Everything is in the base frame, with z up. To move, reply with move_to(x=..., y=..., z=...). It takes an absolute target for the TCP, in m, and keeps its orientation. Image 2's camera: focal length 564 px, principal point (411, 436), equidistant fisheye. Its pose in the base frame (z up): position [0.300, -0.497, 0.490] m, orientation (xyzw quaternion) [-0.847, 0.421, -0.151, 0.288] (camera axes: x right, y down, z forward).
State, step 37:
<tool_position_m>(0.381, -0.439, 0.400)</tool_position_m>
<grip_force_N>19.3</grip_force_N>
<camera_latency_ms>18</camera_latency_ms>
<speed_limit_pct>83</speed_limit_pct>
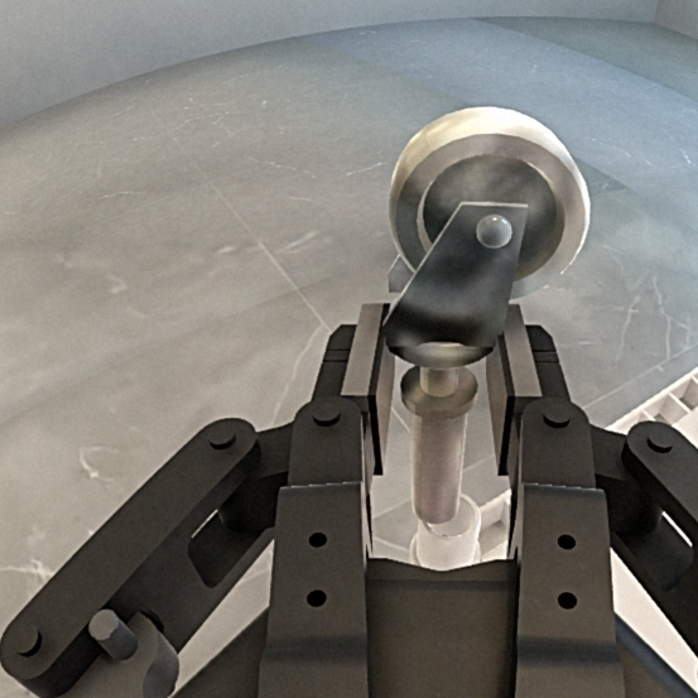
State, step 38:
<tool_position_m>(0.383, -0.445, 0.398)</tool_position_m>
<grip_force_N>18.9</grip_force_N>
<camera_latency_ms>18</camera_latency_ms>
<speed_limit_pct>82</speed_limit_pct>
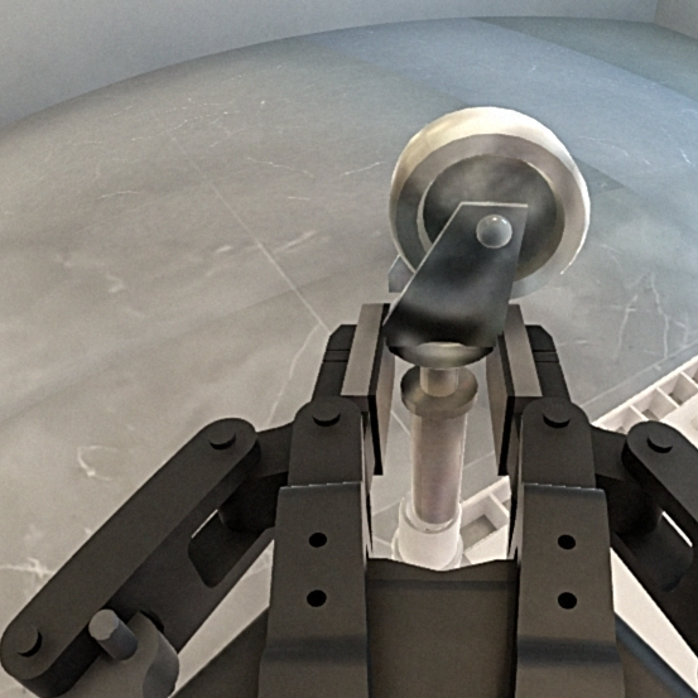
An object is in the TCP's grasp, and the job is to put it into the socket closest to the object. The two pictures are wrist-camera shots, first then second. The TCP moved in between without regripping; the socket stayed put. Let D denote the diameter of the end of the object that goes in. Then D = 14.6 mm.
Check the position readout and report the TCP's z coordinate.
0.398

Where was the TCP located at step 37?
(0.381, -0.439, 0.400)

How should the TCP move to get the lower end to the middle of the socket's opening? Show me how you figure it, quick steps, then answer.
Now at (0.383, -0.445, 0.398)
Move by (0.001, 0.002, -0.002)
x: 0.383 + 0.001 = 0.384
y: -0.445 + 0.002 = -0.443
z: 0.398 - 0.002 = 0.396
So: move_to(x=0.384, y=-0.443, z=0.396)
